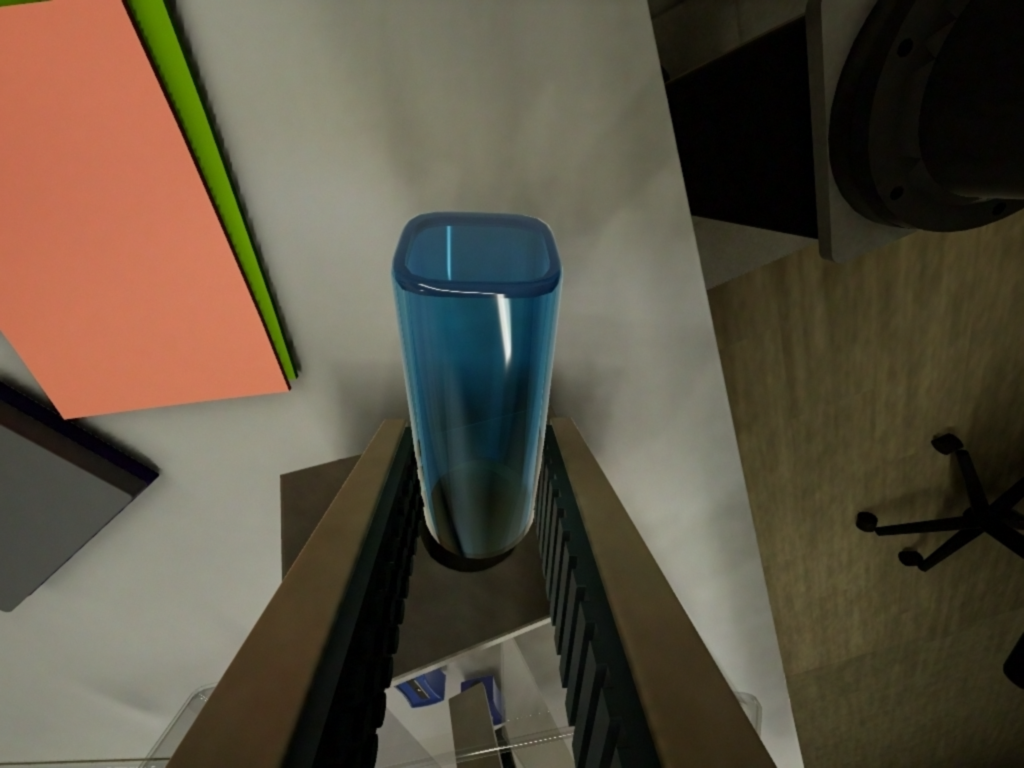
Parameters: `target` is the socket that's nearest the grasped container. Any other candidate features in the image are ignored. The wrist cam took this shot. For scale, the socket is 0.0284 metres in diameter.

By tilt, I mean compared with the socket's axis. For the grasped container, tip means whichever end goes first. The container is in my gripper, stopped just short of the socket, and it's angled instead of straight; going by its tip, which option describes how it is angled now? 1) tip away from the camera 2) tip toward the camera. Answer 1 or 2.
2
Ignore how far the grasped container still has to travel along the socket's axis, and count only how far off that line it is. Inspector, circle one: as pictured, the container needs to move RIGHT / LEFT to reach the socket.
Left
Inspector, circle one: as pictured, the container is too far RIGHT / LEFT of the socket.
Right
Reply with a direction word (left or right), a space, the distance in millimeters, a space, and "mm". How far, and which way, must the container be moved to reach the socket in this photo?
left 2 mm
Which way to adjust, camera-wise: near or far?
Far.
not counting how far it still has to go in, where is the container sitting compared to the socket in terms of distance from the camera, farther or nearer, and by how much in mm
nearer, 3 mm
